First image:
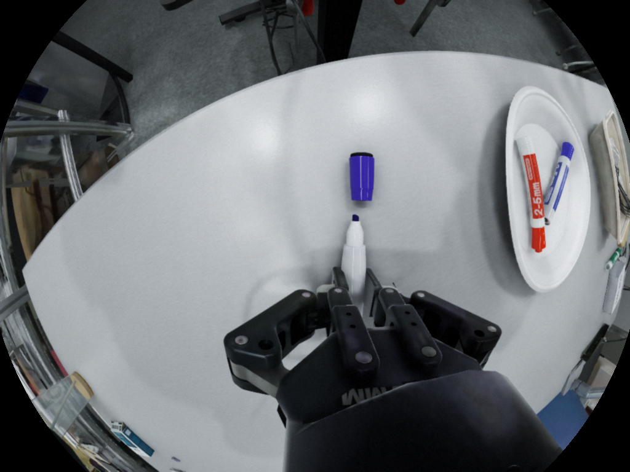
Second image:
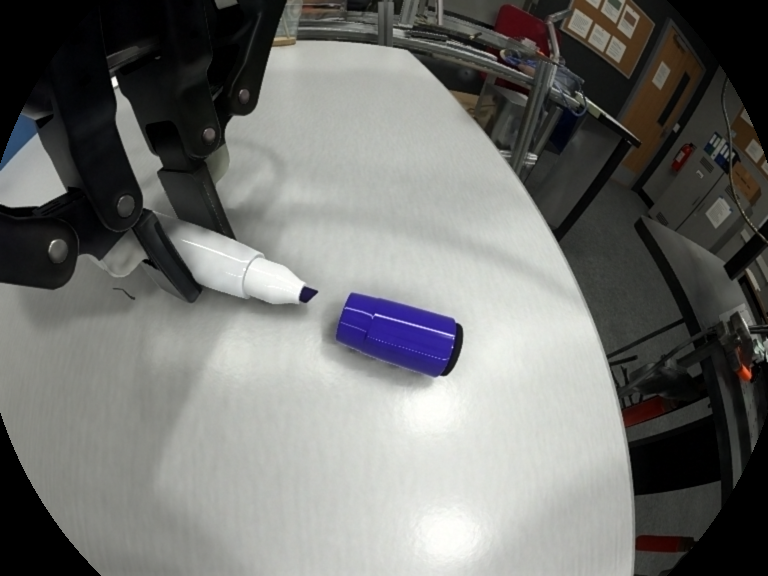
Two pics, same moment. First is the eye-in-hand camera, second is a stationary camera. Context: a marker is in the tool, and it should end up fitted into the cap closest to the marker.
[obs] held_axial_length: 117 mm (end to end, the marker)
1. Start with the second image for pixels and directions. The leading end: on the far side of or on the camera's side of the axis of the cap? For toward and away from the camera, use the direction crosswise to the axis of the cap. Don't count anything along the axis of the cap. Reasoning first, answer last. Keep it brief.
The second image: leading end at (317, 295), cap at (343, 316)
The first image: leading end at (355, 214), cap at (361, 200)
Let g be the gap along the axis, d the offset away from the second image's camera, and s the offset downward in the second image
s ≈ -3.2 mm
In the second image it looks 9.3 mm out along the axis: 0.99 g - 0.11 d = 9.3
In the first image it looks -4.3 mm across the axis (right is positive): -0.64 d + 0.76 s = -4.3
Solving: g = 9.7 mm, d = 2.9 mm
So: Far side
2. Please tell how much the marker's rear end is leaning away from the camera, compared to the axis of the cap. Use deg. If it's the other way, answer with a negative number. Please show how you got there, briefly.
Leading end at (317, 295)
50 mm back along its center line: (191, 248)
If it were straight, that would be at (190, 250)
The difference has a component of 0.4 px towards the camera
At about 1.71 px/mm, that's 0.4 / 1.71 = 0.2 mm
Its rear end leans asin(0.2 / 50) = 0° that way
So: 0
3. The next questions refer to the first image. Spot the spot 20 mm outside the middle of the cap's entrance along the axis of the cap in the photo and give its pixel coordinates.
(360, 229)
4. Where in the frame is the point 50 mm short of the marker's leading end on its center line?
(352, 283)
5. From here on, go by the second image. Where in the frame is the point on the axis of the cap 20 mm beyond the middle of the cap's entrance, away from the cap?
(279, 294)
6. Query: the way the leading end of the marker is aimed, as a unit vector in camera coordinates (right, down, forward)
[0.95, 0.32, 0.00]
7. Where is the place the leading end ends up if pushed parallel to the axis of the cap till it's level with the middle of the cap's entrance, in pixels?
(348, 306)
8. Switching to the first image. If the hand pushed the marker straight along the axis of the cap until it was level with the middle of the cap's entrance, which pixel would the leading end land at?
(355, 200)
